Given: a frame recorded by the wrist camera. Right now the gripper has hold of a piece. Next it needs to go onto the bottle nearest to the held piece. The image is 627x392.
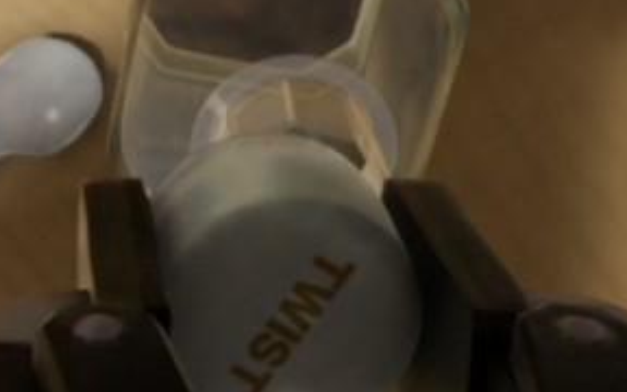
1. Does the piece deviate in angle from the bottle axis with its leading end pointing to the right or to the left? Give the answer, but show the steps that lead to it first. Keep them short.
Leading end at [258, 252]
20 mm back along its center line: [285, 319]
If it were straight, that would be at [266, 331]
The difference has a component of 20.3 px to the right
At about 9.14 px/mm, that's 20.3 / 9.14 = 2.2 mm
Its tail end leans asin(2.2 / 20) = 6° that way, so its leading end points to the left
Final answer: Left
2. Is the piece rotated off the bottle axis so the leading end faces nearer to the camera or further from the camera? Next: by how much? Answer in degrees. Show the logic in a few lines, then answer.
If it were straight, the piece would be seen about 26° from end-on
It's seen about 23° from end-on
Its tail end leans 26 - 23 = 3° nearer to the camera, so its leading end points further from the camera
Final answer: Further, 3°
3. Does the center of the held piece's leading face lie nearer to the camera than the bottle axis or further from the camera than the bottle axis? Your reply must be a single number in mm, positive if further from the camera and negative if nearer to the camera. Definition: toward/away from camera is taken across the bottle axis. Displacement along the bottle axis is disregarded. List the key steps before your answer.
Leading end at [258, 252], bottle at [301, 203]
Gap along the axis ≈ 27.8 mm
Pushed straight on, it lands at [250, 169]
Its miss has a component of 40.5 px nearer to the camera
Scale that way ≈ 6.4 px/mm
Offset = 40.5 / 6.4 = 6.3 mm
Final answer: -6.3
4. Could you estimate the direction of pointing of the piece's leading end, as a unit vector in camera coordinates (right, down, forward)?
[0.00, -0.27, 0.96]
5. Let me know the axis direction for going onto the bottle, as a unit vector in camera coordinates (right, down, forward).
[0.10, -0.34, 0.93]
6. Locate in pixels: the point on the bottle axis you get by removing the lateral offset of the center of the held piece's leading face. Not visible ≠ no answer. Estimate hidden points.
[316, 292]
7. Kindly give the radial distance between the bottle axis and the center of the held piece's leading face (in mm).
9.0 mm
